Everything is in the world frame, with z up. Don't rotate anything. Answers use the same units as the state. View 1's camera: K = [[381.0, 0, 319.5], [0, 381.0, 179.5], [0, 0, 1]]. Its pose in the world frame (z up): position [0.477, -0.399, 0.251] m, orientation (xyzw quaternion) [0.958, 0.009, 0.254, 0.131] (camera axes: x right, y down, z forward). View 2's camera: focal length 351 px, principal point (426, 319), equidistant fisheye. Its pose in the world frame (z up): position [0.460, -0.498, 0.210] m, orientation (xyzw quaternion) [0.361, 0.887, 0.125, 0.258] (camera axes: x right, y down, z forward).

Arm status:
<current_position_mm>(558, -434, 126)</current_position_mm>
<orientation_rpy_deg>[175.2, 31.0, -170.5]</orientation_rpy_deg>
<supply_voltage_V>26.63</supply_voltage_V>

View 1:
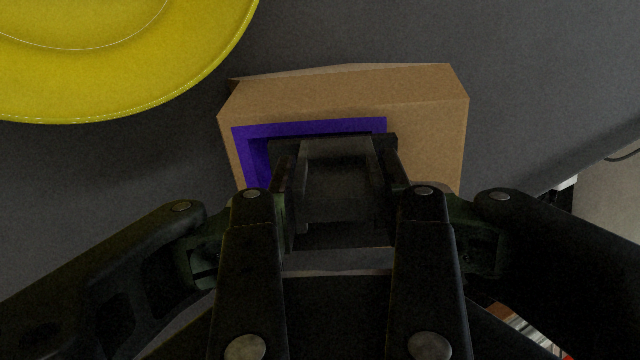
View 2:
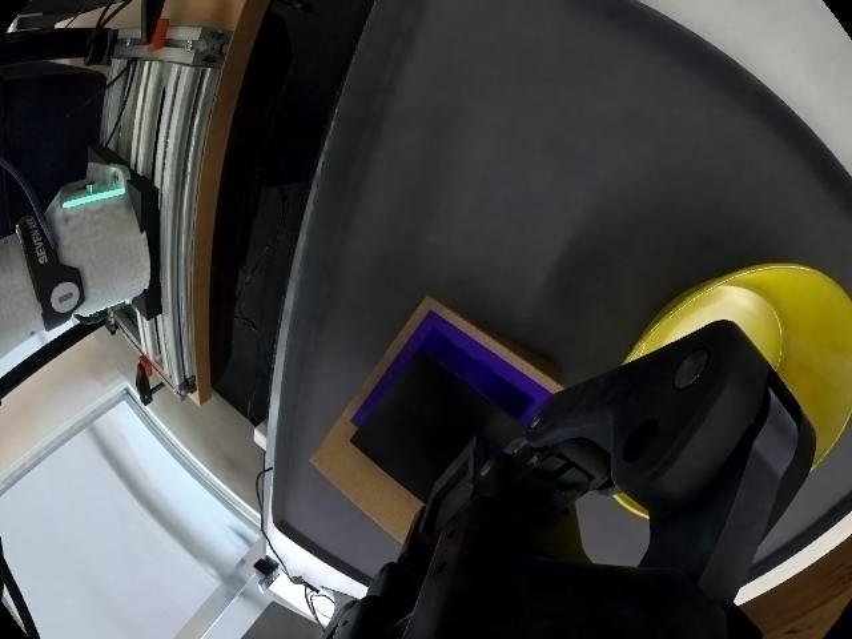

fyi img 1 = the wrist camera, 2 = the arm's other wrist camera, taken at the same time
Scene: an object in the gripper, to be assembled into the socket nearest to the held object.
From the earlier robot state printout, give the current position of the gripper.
(558, -434, 126)

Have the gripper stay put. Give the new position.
(558, -434, 126)
